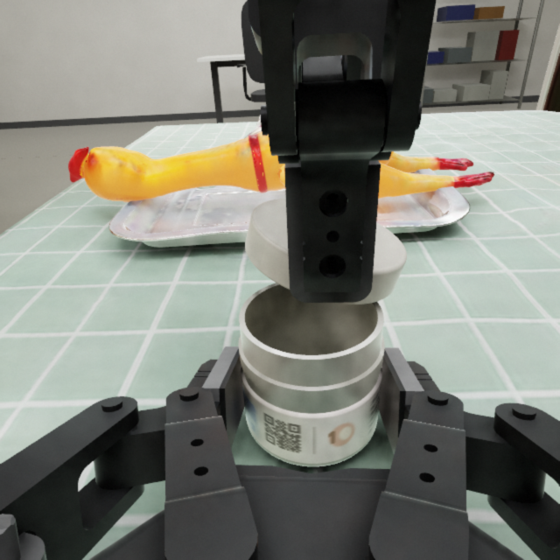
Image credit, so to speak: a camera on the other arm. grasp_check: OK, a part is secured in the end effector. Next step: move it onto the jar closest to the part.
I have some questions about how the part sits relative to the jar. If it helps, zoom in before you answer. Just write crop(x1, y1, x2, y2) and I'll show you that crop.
crop(200, 140, 470, 410)
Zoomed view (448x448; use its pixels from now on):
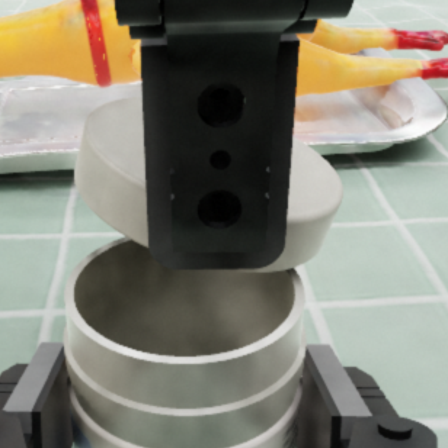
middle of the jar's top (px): (182,285)
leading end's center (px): (199,198)
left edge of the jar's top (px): (64,285)
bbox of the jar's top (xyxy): [63, 228, 303, 362]
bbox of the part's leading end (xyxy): [74, 140, 323, 273]
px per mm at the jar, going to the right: 5.2
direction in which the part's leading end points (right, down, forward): [-0.22, 0.84, 0.50]
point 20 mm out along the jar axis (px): (181,193)
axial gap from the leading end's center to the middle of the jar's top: 9.8 mm
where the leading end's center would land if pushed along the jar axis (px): (199,238)
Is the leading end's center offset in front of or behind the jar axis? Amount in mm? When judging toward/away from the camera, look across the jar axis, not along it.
behind, 18.0 mm
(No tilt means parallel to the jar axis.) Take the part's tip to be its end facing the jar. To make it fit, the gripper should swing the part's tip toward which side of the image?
Right
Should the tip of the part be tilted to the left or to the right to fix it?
The tip should be tilted to the right.
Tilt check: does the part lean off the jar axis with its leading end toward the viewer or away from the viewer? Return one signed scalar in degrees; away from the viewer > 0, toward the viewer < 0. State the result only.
0
